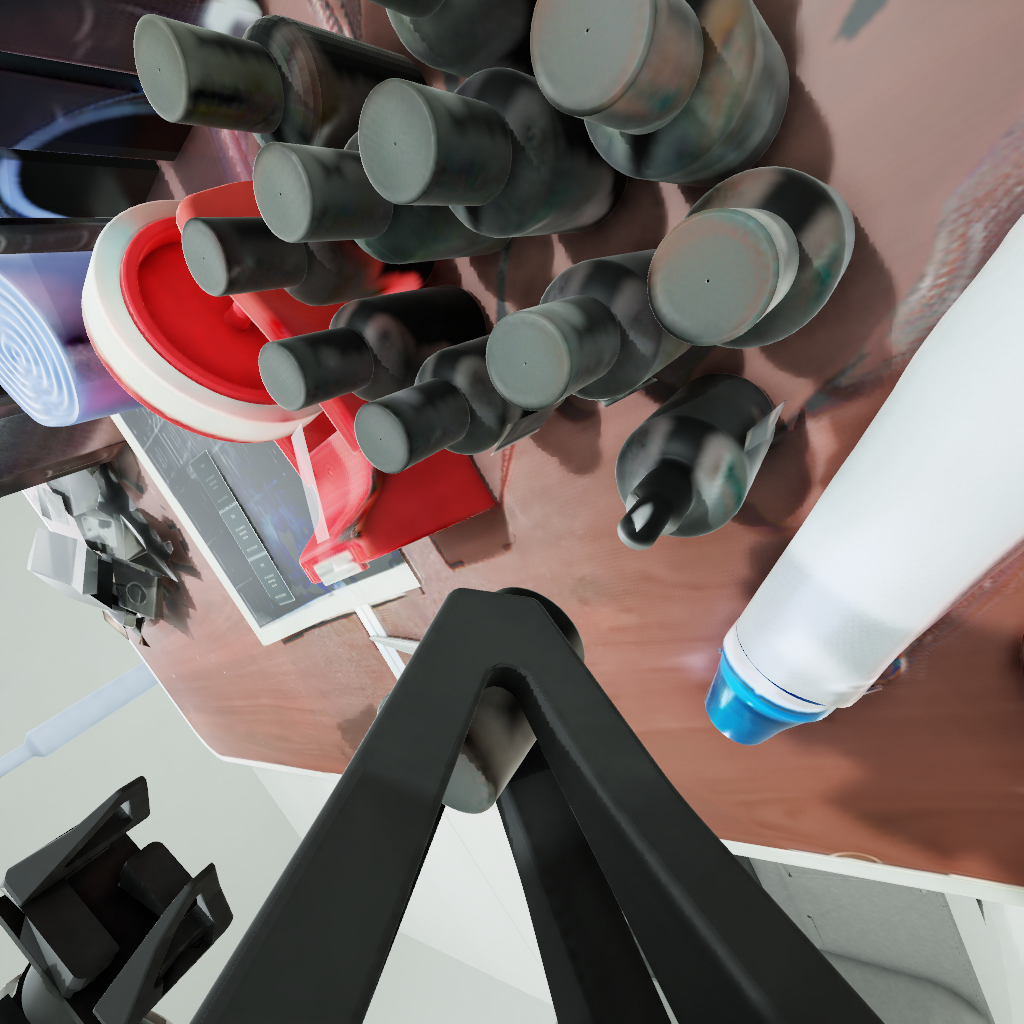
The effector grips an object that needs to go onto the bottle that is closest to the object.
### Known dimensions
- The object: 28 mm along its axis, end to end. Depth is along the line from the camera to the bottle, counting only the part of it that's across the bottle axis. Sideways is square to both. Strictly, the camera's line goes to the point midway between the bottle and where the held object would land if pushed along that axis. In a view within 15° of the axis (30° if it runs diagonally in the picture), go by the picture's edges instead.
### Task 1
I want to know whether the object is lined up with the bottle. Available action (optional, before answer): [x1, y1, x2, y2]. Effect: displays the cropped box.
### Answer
[430, 490, 720, 780]
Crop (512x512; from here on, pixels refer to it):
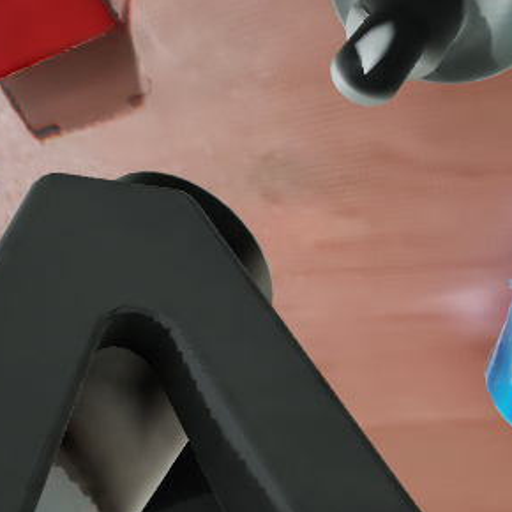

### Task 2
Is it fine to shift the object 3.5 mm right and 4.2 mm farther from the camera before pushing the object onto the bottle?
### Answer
No. That move goes the wrong way. Shift the object 3.5 mm right and 4.2 mm closer to the camera. Then push it straight on.
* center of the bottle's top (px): (364, 75)
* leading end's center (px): (181, 256)
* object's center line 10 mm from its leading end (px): (127, 321)
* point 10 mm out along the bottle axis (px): (335, 113)
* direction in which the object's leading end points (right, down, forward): [0.53, -0.42, 0.74]
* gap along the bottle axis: 38.8 mm
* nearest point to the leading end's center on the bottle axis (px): (226, 258)
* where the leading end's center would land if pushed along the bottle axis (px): (326, 79)
